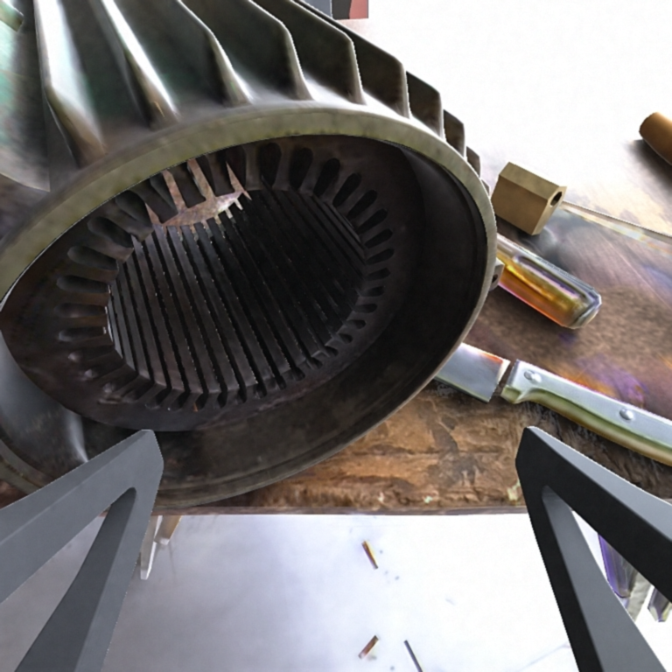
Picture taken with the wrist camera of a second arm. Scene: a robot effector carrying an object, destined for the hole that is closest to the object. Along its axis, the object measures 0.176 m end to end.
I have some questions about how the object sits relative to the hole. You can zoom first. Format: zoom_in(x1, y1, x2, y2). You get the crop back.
zoom_in(520, 150, 620, 250)
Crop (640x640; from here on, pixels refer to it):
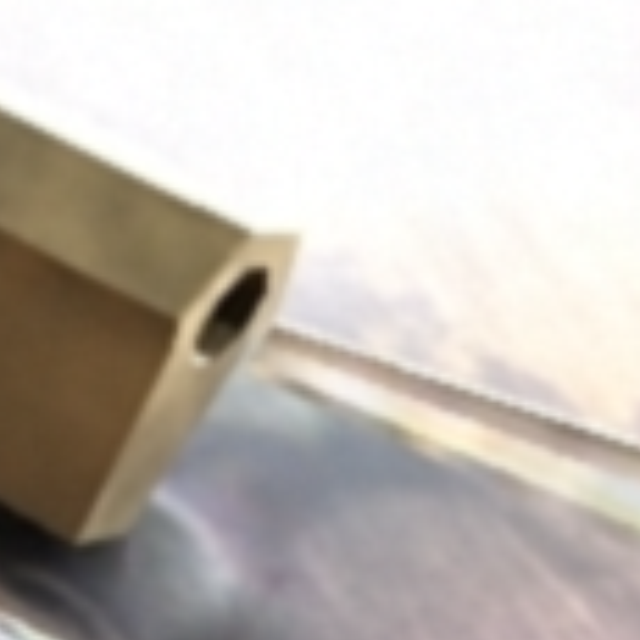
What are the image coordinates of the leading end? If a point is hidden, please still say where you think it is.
[263, 347]
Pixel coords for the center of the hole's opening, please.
[230, 316]
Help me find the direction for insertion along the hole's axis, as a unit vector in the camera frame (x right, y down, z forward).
[-0.57, -0.62, 0.54]
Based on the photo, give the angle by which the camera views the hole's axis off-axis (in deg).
68°
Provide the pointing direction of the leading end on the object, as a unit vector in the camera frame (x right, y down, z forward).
[-0.70, -0.53, 0.48]
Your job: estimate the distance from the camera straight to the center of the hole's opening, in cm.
34.3 cm
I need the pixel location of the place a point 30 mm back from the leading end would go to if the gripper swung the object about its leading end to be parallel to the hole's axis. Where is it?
[509, 473]
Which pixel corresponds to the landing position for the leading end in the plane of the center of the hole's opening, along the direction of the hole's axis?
[236, 333]
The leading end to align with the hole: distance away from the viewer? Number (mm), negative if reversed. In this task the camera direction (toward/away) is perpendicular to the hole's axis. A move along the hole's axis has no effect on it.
-4.4
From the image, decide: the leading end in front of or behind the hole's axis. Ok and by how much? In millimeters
behind, 4.4 mm
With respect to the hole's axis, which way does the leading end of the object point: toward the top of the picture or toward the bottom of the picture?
down
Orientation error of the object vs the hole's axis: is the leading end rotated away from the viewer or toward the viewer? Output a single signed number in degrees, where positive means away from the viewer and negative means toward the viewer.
-8
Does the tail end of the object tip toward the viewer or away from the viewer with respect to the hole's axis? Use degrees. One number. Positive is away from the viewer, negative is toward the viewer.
8
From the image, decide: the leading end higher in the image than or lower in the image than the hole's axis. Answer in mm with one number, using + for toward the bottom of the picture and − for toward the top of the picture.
1.3
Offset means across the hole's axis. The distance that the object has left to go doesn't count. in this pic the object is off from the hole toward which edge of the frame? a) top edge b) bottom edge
b
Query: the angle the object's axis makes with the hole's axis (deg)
10°
